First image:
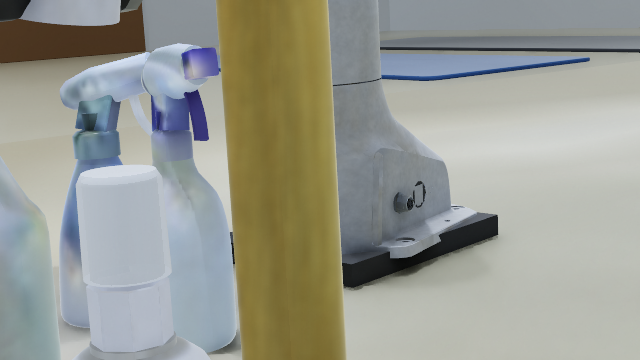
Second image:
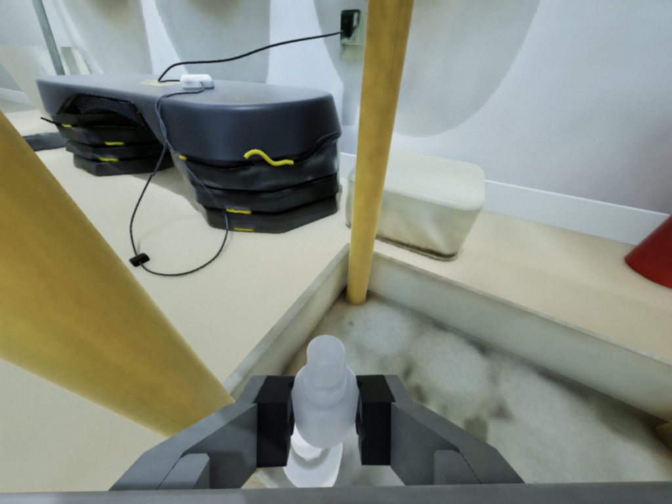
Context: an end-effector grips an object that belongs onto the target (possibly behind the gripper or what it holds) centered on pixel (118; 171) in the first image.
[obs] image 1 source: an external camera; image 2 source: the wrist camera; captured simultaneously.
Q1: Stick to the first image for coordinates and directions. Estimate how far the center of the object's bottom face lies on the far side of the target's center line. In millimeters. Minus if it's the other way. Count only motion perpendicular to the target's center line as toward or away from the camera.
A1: -5.4
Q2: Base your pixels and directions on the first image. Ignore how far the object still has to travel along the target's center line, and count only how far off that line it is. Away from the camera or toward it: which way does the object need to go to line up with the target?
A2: away
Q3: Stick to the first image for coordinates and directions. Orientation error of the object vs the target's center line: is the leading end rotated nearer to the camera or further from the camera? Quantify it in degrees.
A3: Further, 8°
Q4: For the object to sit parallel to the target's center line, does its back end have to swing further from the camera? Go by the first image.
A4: Yes
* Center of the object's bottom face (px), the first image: (61,16)
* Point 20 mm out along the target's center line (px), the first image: (109,73)
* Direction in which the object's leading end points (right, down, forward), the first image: [-0.11, 0.96, 0.27]
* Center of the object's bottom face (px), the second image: (325,410)
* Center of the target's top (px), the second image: (306,423)
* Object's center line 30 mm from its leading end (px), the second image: (325,356)
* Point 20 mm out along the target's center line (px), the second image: (302,411)
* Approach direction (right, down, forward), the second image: [-0.02, 0.76, 0.66]
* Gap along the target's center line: 31.8 mm
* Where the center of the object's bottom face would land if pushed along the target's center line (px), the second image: (326,431)
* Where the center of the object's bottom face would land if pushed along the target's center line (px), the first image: (77,178)
